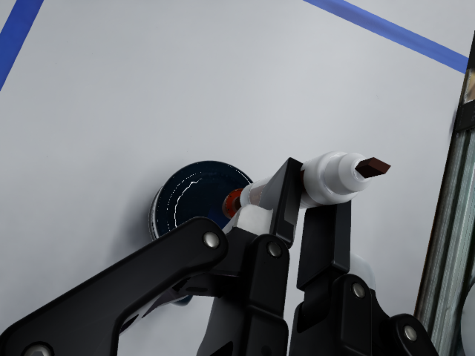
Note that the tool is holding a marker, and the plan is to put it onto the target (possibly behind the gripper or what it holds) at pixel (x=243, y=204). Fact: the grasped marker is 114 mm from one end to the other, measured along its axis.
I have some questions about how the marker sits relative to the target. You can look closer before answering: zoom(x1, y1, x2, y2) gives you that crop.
zoom(200, 160, 300, 260)
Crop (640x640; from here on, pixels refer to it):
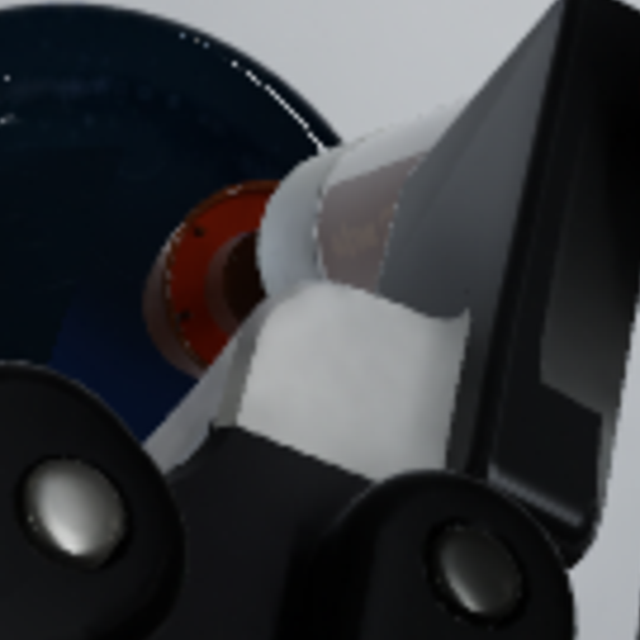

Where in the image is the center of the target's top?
(280, 281)

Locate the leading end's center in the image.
(358, 252)

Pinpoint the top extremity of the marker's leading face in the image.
(358, 147)

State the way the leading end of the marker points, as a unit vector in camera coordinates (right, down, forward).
[-0.26, 0.13, 0.96]

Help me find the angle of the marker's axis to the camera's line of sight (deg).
18

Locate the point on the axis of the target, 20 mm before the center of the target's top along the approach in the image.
(335, 260)

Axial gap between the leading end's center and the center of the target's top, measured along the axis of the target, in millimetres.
Unclear from nearly end-on: probably 0 to 21 mm. A side view would settle it.

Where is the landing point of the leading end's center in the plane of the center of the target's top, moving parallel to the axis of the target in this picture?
(329, 263)

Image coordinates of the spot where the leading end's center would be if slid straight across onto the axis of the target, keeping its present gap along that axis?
(308, 271)

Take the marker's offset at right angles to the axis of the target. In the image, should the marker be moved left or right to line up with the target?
Left

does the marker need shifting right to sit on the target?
no

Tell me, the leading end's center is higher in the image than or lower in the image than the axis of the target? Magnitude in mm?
2 mm higher

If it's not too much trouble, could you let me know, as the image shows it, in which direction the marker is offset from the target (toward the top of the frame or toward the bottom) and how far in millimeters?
Toward the top of the frame, 2 mm
